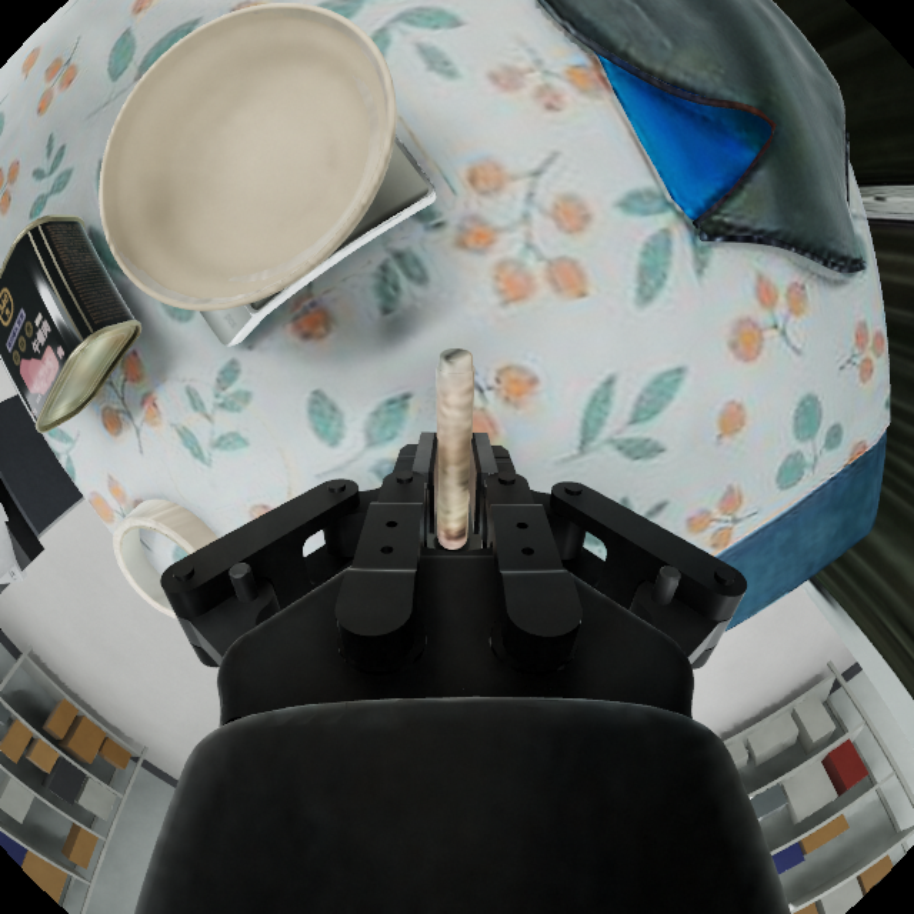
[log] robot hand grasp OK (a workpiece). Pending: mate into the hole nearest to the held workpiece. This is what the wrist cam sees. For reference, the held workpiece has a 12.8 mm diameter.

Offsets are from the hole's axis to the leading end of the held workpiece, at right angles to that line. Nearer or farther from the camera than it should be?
nearer

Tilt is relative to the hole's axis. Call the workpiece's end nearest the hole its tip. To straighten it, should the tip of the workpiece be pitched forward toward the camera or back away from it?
The tip should be pitched forward toward the camera.

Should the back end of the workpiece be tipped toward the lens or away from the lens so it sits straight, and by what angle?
Away from the lens, 9°
